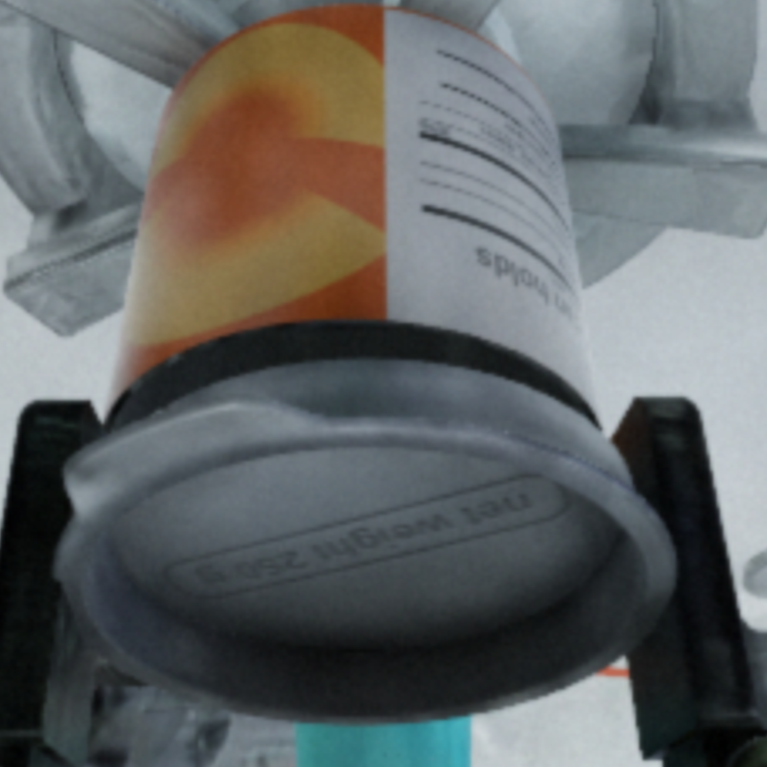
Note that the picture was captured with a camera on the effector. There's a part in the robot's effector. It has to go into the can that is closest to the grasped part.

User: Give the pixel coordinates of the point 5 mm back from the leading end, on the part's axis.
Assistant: (365, 569)
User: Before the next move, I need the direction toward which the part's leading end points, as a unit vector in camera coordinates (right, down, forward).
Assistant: [-0.01, -0.76, 0.66]
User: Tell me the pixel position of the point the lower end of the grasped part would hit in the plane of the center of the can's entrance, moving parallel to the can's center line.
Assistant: (365, 426)
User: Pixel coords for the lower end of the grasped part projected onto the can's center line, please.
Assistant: (351, 571)
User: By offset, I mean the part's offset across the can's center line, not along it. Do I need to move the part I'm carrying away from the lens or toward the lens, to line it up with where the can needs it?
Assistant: I need to move it away from the lens.
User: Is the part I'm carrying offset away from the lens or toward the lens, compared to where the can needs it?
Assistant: It's offset toward the lens.
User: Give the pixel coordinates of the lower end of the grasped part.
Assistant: (364, 530)
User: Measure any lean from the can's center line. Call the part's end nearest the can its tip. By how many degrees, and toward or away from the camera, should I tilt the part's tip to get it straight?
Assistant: 4 degrees, toward the camera.
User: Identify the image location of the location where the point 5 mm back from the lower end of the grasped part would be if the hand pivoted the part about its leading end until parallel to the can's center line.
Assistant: (364, 571)
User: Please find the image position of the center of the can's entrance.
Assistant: (353, 471)
